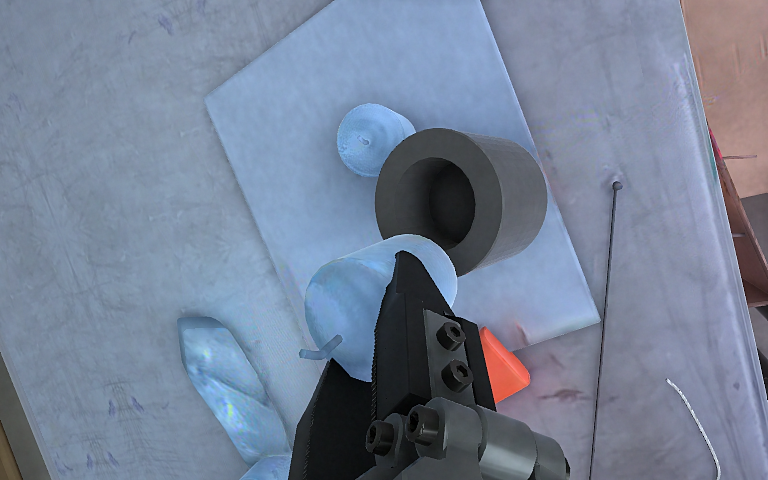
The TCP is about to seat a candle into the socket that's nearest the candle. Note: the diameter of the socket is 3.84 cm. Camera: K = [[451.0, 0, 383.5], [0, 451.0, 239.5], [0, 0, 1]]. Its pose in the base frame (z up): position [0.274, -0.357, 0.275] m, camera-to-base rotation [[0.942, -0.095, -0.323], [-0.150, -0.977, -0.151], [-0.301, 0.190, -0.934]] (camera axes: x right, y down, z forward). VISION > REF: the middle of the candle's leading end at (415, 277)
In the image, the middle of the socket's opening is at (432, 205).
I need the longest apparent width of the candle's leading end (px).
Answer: 92 px
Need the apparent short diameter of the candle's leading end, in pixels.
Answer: 78 px
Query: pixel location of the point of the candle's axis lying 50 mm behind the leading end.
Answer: (336, 337)
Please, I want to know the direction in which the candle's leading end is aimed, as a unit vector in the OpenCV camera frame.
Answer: [0.48, -0.25, 0.84]
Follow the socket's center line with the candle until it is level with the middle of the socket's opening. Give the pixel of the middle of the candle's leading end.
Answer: (448, 267)
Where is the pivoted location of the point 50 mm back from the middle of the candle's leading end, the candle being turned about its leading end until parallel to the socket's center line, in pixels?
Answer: (312, 309)
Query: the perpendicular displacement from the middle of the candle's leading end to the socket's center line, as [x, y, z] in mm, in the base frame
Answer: [-4.1, 25.1, -4.2]
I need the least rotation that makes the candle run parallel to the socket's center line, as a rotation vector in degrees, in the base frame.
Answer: [-8, -8, -2]
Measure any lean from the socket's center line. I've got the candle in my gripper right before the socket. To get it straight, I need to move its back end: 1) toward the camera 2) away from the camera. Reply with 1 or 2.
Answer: 2
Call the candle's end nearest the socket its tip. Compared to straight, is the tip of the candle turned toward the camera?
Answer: No
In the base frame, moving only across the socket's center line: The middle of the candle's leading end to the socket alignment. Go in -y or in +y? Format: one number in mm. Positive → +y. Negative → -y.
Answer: 25.1
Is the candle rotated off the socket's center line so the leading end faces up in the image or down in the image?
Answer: up
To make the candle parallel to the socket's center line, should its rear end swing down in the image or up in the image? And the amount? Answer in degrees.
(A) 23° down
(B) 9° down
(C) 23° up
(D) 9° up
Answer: D
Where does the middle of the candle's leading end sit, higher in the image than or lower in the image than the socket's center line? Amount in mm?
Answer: lower, 25.7 mm
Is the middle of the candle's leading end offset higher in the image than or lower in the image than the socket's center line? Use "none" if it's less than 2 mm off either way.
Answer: lower
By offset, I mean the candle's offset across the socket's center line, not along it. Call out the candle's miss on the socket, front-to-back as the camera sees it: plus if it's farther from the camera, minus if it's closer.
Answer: -1.7 mm
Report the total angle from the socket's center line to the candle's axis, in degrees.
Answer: 12°
